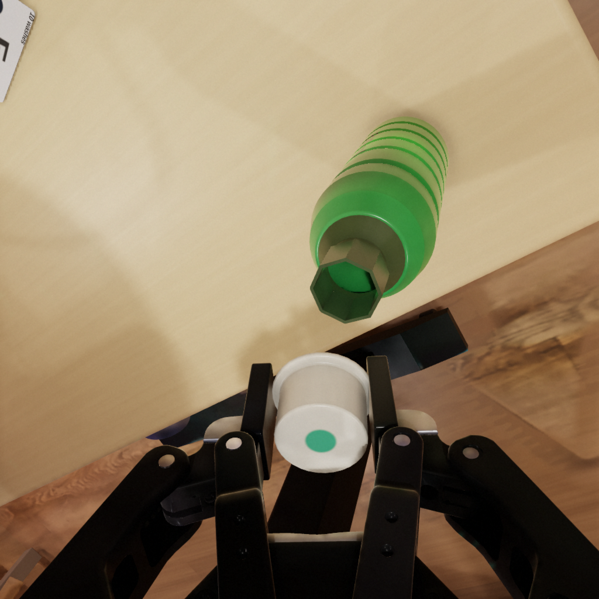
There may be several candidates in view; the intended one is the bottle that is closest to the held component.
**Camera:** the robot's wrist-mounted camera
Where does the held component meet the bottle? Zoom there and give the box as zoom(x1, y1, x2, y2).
zoom(220, 200, 490, 470)
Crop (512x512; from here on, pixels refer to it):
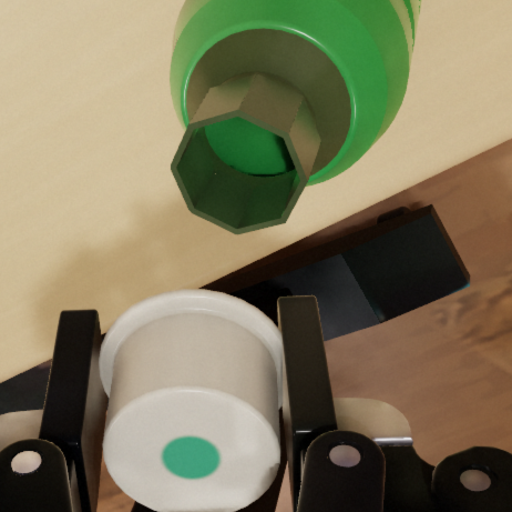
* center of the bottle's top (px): [237, 174]
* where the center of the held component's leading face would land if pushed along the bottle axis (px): [239, 255]
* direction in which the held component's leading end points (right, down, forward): [0.07, -0.52, 0.85]

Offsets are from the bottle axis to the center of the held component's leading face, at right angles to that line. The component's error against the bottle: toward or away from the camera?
Away

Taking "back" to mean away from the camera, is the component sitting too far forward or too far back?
too far back
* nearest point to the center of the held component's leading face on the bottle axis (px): [191, 274]
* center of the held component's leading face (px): [195, 365]

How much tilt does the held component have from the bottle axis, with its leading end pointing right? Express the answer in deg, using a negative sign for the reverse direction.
-12.1

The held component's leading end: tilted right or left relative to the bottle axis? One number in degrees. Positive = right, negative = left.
-12.1
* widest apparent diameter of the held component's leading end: 192 px
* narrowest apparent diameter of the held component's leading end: 149 px
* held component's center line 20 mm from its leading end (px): [191, 443]
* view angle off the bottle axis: 29.7 deg
